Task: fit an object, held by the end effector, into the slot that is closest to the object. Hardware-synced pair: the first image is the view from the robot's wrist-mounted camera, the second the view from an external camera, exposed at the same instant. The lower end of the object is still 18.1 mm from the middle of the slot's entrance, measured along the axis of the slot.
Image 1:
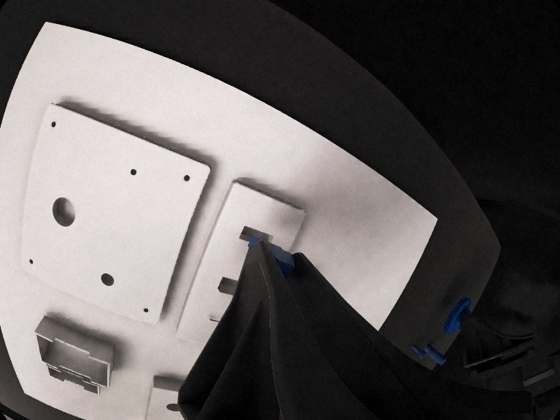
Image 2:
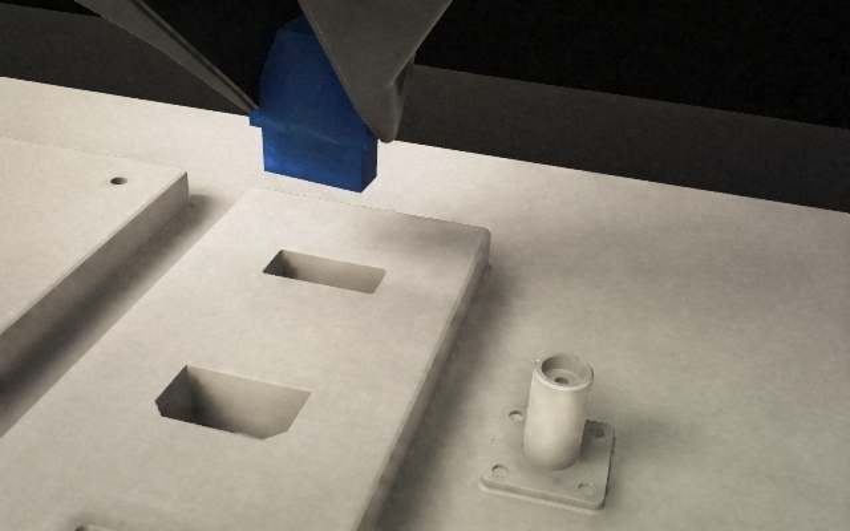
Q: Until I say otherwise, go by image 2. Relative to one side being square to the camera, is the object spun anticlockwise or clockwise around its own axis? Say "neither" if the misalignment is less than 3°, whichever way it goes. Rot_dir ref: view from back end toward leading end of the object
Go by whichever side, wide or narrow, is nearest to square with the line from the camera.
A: clockwise
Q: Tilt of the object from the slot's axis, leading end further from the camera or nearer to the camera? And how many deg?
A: 2° further
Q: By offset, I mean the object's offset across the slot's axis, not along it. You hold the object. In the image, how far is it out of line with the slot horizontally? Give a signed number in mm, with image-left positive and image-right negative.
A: +0.6 mm
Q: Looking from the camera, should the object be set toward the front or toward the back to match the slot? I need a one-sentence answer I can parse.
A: It should be set toward the front.
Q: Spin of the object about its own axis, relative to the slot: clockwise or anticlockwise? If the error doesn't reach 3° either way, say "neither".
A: clockwise
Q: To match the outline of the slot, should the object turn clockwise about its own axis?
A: no
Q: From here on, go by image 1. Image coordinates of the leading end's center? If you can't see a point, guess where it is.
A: [264, 246]
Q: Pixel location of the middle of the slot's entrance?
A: [257, 237]
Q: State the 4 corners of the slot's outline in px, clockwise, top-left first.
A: [244, 225], [274, 236], [269, 248], [238, 238]
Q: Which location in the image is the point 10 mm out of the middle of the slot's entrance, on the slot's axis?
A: [261, 243]
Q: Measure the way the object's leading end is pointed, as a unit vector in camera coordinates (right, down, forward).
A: [-0.34, -0.29, 0.90]
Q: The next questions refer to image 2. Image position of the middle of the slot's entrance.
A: [325, 270]
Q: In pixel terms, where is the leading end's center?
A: [320, 173]
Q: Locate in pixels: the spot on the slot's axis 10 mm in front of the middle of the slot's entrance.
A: [324, 220]
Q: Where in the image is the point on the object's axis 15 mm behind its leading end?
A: [319, 90]
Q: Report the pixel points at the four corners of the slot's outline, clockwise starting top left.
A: [280, 248], [388, 268], [373, 293], [261, 272]
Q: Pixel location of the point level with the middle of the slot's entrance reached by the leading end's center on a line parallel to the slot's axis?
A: [321, 265]
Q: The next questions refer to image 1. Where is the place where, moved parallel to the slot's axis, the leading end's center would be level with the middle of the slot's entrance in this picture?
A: [256, 234]
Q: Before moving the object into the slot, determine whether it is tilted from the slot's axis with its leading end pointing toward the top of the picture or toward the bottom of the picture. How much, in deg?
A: 2° up
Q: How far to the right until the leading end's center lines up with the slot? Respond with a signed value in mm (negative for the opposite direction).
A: +0.5
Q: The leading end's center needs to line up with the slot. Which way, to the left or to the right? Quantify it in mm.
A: 0.5 mm right
